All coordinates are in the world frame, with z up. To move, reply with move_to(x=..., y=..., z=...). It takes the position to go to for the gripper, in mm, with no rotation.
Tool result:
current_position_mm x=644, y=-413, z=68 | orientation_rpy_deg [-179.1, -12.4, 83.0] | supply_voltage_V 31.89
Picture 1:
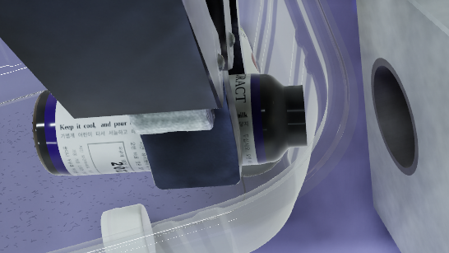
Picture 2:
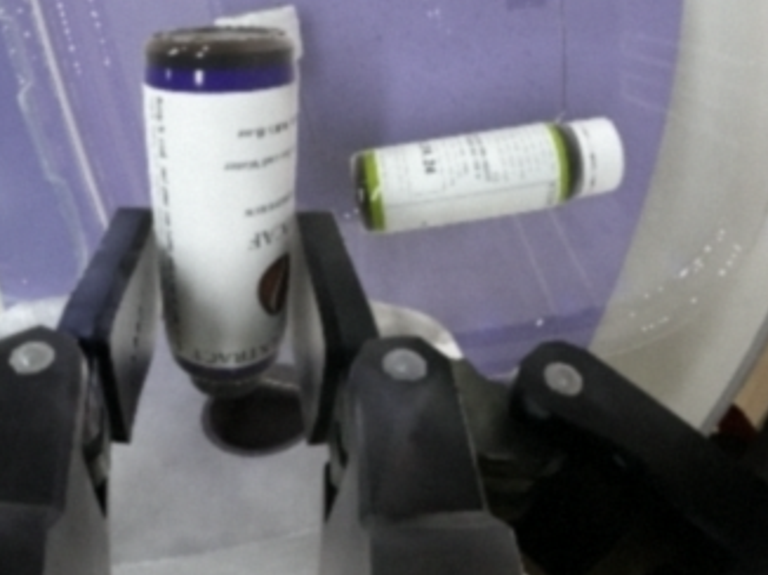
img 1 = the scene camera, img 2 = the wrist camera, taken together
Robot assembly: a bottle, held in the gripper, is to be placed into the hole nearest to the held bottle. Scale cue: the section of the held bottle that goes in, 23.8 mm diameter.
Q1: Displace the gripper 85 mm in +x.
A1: move_to(x=729, y=-413, z=68)

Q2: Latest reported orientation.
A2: [-179.1, -12.4, 83.0]
